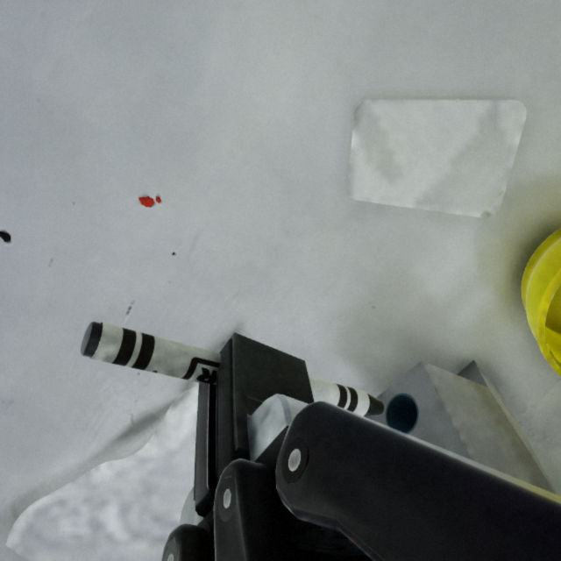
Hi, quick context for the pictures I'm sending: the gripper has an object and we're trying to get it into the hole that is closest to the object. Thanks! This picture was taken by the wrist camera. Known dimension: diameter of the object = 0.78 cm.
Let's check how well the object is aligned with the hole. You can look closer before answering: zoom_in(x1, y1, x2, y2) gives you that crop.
zoom_in(320, 350, 470, 500)
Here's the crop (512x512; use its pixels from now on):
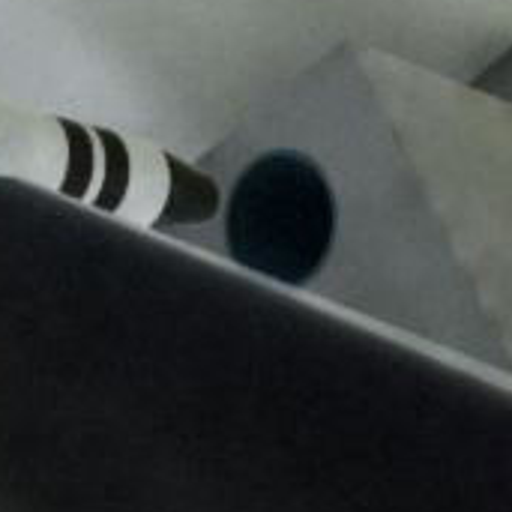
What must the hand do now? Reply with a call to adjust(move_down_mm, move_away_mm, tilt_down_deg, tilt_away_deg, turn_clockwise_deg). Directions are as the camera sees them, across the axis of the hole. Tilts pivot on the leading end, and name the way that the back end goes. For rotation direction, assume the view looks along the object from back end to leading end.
adjust(-0.1, 3.4, -2, 0, 0)
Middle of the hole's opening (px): (278, 220)
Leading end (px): (204, 200)
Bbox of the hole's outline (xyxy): [228, 155, 332, 287]
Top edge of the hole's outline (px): (292, 155)
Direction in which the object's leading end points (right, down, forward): [0.80, 0.31, 0.51]
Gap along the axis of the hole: 14.0 mm
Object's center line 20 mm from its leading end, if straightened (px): (42, 152)
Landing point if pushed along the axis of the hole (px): (305, 229)
